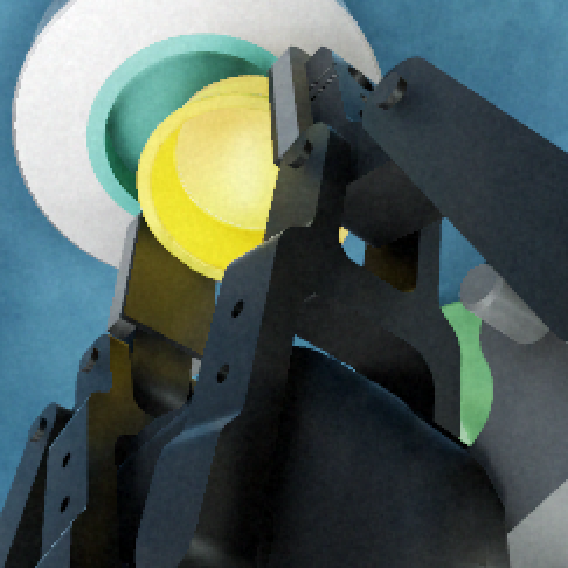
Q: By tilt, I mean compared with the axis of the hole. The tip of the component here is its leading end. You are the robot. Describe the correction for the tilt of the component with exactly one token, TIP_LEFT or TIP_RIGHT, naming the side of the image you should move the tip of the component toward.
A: TIP_LEFT
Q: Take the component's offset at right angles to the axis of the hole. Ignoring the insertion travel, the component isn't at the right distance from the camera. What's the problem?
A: It's too far from the camera.
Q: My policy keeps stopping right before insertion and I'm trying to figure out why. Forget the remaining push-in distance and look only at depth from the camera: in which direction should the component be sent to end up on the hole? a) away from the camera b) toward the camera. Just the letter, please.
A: b
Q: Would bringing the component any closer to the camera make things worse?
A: No
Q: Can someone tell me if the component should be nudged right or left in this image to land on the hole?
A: It should be nudged left.
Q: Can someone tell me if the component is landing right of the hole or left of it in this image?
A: It's landing right of it.
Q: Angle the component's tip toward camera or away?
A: toward
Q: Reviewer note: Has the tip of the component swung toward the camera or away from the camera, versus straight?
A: The tip has swung 5° away from the camera.
